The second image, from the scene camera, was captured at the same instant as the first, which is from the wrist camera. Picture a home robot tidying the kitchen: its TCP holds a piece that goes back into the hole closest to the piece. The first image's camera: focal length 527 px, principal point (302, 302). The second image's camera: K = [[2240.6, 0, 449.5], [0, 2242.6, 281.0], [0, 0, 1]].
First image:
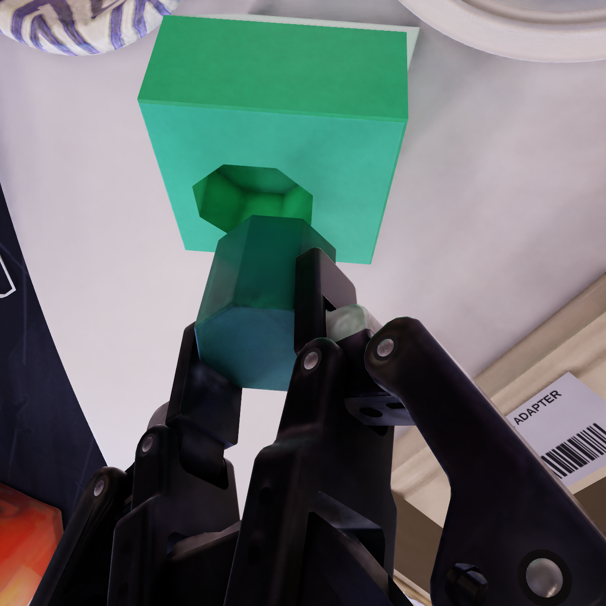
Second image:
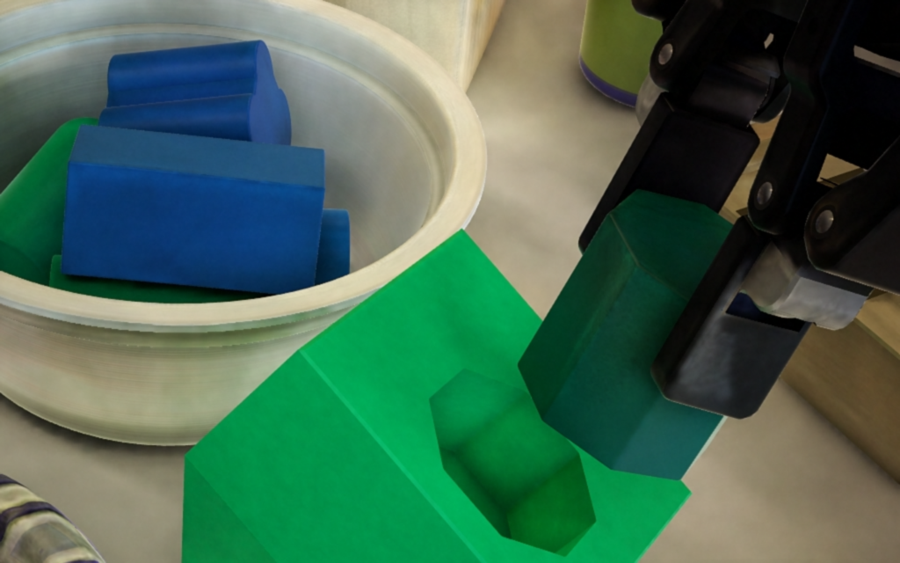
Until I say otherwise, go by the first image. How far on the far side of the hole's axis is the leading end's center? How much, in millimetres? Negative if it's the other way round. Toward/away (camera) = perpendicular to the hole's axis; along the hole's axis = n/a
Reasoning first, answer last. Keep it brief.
The first image: leading end at (277, 262), hole at (253, 206)
The second image: leading end at (611, 408), hole at (513, 460)
Let g be the gap along the axis, d the offset away from the first image's camera, and s the offset to the right in the first image
s ≈ 10.4 mm
In the first image it looks 17.0 mm out along the axis: 0.8 g + 0.61 d - 0.02 s = 17.0
In the second image it looks 4.1 mm across the axis (down is positive): 1.0 d + 0.06 s = 4.1
Solving: g = 18.9 mm, d = 3.5 mm
=> 3.5
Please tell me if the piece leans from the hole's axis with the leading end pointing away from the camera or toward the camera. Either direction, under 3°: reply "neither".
away
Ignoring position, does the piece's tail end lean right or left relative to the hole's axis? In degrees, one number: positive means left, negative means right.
2
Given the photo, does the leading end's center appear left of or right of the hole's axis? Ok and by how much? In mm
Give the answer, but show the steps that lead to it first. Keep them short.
Leading end at (277, 262), hole at (253, 206)
Gap along the axis ≈ 18.9 mm
Pushed straight in, it lands at (282, 217)
Its miss has a component of 29.7 px right
Scale that way ≈ 2.85 px/mm
Offset = 29.7 / 2.85 = 10.4 mm
=> right, 10.4 mm
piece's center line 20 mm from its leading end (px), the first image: (270, 304)
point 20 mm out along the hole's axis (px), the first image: (246, 254)
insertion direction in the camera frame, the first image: [0.08, -0.88, 0.46]
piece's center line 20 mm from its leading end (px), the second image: (659, 332)
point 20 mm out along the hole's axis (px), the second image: (580, 405)
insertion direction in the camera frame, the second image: [-0.63, 0.57, 0.52]
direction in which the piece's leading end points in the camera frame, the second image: [-0.43, 0.76, 0.49]
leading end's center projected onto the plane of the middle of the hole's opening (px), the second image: (548, 459)
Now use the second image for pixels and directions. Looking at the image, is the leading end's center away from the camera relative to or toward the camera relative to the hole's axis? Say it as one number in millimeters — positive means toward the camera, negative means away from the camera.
-10.2
